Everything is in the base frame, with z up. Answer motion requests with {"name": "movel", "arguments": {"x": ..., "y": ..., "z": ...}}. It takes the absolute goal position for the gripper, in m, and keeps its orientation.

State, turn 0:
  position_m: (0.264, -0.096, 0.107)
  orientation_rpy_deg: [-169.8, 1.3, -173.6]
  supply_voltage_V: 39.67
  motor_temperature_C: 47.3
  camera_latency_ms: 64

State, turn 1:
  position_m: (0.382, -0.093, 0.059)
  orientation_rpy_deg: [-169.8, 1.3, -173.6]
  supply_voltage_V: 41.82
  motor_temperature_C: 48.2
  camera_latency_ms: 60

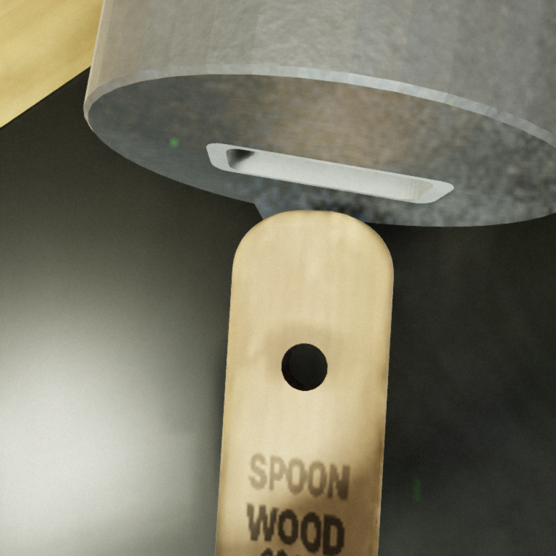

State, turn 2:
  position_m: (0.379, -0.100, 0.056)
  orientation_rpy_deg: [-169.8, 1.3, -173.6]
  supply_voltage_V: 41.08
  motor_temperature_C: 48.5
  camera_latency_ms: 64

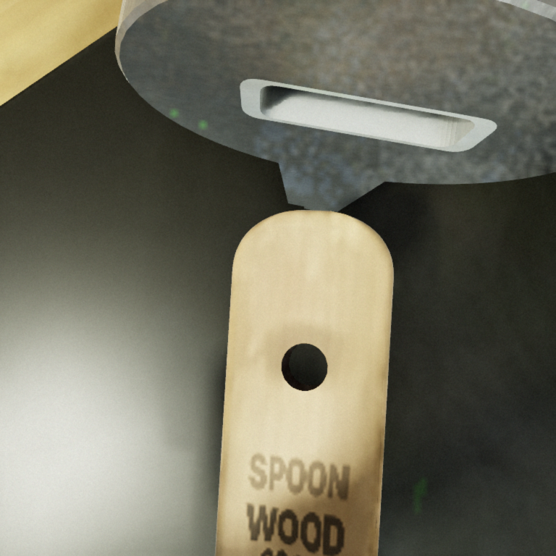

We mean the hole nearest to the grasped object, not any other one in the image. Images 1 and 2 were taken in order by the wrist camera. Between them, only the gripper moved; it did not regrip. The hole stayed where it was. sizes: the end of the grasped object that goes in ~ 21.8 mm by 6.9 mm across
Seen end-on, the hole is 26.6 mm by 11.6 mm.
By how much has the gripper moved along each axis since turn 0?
(0.115, -0.004, -0.051)
